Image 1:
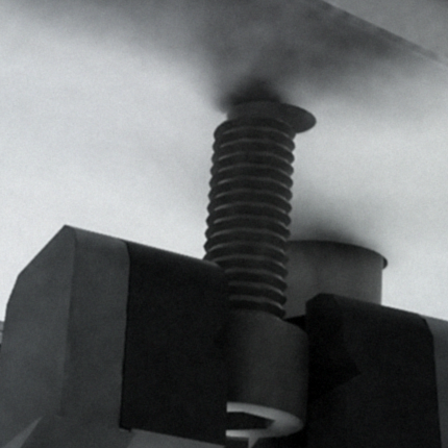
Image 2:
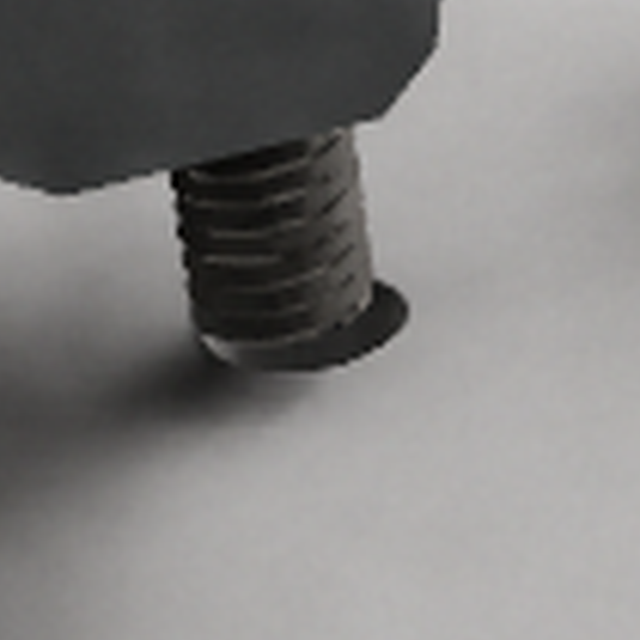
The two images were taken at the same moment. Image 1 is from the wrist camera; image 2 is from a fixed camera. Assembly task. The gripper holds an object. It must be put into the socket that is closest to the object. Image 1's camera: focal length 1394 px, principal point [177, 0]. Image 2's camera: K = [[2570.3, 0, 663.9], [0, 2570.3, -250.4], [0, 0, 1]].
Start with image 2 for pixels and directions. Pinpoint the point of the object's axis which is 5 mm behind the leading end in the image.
[269, 201]
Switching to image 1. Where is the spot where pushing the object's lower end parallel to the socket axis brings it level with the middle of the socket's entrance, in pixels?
[256, 112]
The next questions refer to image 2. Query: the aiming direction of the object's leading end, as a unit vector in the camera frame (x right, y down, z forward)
[0.08, 0.95, 0.31]
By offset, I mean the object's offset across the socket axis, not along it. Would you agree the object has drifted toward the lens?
Yes
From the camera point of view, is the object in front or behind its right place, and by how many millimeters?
In front, 2 mm
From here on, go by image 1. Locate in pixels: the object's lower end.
[254, 130]
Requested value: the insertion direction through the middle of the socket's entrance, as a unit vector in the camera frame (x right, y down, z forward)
[0.09, -0.89, 0.44]
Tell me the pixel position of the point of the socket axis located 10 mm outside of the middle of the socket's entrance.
[264, 214]
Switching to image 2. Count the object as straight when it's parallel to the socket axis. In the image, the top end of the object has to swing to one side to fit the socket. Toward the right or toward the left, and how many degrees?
Toward the right, 3.4°
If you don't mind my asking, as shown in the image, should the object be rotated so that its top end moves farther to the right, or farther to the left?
Its top end should move 3.4° farther to the right.
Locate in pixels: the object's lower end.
[284, 303]
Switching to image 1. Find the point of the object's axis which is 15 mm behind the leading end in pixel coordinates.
[244, 275]
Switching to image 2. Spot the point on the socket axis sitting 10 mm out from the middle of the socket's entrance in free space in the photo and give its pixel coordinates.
[291, 113]
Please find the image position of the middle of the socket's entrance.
[306, 318]
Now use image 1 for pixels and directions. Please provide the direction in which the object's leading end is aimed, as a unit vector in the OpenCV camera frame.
[0.09, -0.86, 0.50]
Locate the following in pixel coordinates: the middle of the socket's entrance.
[271, 119]
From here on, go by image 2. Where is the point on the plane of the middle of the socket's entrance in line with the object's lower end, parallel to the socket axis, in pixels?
[287, 343]
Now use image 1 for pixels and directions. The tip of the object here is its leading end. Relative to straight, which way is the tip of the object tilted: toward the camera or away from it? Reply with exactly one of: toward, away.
away
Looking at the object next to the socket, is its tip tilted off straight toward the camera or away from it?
Its tip is tilted off away from the camera.
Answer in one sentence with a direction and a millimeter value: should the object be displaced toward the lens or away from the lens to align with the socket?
It should be displaced 2 mm away from the lens.
